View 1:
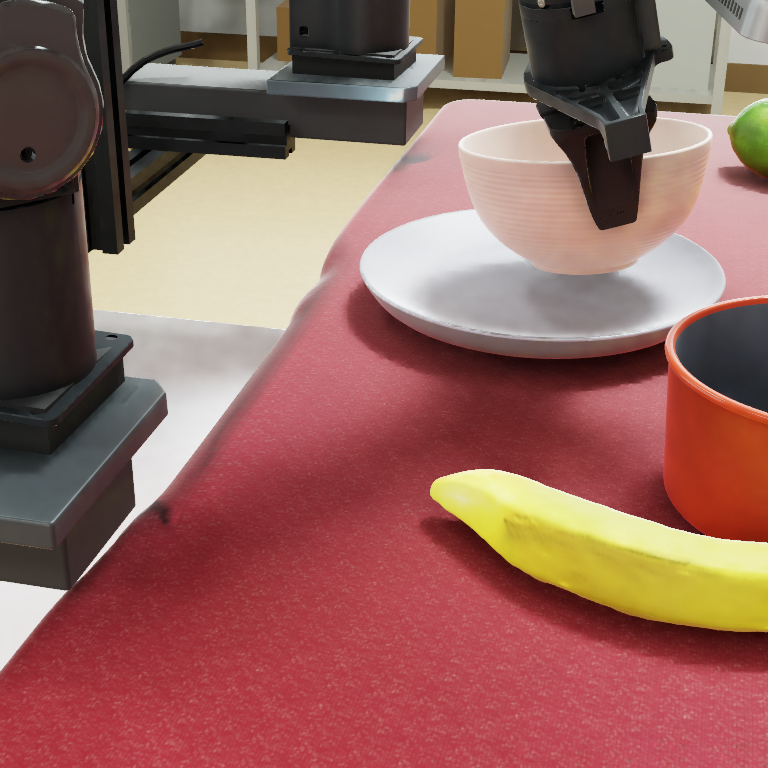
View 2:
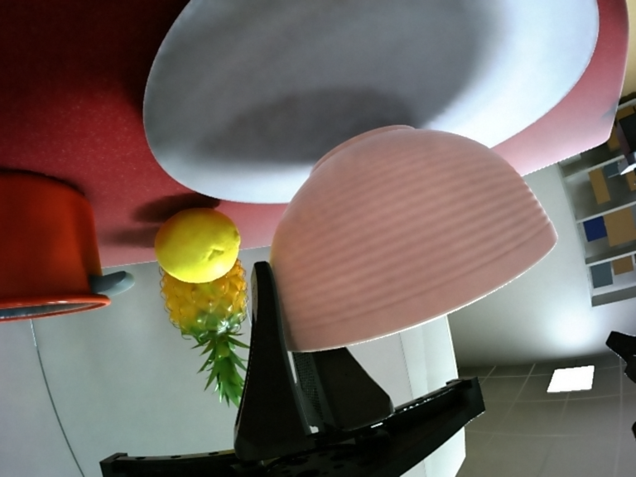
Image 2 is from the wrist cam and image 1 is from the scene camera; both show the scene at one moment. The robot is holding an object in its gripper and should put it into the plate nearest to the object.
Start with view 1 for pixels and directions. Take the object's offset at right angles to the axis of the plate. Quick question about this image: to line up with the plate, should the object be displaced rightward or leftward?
It should be displaced leftward.
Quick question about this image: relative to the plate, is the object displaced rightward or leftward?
It's displaced rightward.
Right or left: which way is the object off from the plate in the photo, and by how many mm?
Right, 26.5 mm
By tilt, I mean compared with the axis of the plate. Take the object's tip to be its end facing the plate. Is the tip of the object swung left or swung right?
It's swung right.
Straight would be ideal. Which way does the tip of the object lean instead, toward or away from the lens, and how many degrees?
Toward the lens, 6°
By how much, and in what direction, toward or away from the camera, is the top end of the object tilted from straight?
6° away from the camera
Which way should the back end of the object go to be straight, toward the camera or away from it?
Toward the camera, by 6°.
